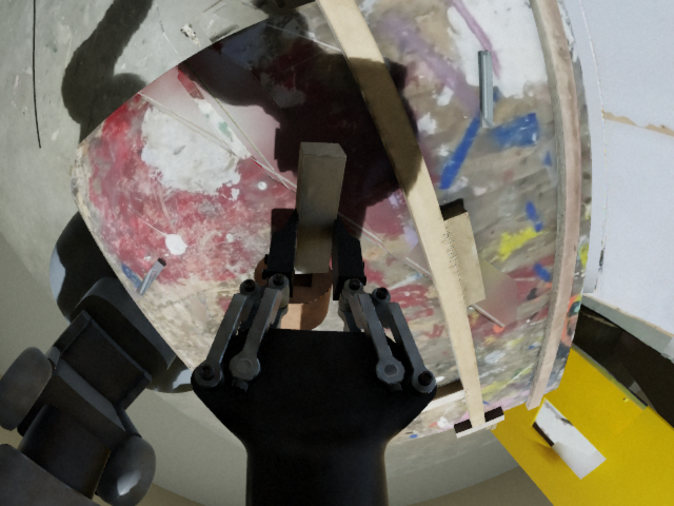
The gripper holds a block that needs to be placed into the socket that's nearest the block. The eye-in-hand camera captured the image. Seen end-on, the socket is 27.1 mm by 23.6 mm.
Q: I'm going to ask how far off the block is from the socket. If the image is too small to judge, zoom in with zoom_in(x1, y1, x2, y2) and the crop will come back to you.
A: zoom_in(240, 180, 420, 360)
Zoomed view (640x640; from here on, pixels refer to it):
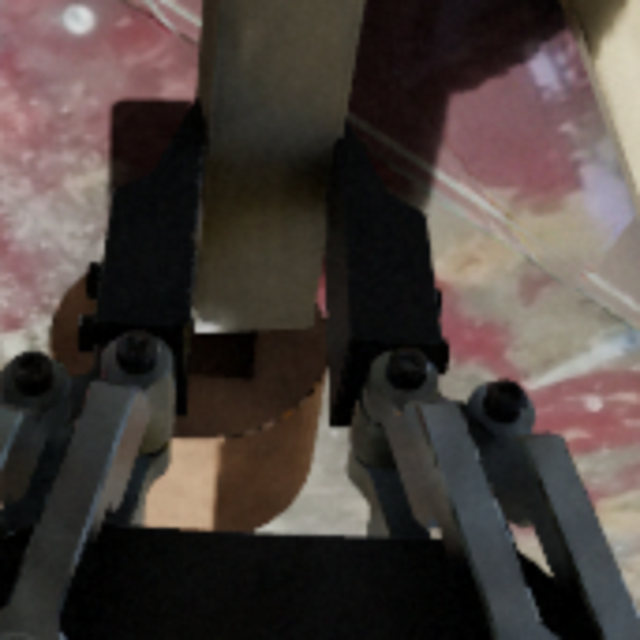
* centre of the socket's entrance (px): x=190, y=331
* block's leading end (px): x=247, y=297
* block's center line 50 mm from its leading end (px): x=271, y=76
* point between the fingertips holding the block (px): x=267, y=110
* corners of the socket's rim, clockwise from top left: x=132, y=286, x=260, y=298, x=252, y=380, x=115, y=367
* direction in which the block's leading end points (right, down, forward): [-0.13, 0.76, 0.64]
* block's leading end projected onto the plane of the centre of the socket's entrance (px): x=243, y=339

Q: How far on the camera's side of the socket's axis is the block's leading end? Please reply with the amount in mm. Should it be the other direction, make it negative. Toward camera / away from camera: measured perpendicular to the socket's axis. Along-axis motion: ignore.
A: 1.3

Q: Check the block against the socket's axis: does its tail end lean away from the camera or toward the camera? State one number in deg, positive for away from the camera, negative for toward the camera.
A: 1

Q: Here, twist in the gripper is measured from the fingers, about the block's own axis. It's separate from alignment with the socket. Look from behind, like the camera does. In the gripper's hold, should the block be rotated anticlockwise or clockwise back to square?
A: It should be rotated clockwise by 9 degrees.

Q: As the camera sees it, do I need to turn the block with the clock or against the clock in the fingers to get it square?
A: with

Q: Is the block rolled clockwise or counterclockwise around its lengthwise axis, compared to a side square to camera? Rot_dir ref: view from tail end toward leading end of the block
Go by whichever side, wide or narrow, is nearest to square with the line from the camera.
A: counterclockwise

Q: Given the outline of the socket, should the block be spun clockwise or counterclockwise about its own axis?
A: clockwise

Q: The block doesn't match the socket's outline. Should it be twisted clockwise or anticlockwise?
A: clockwise
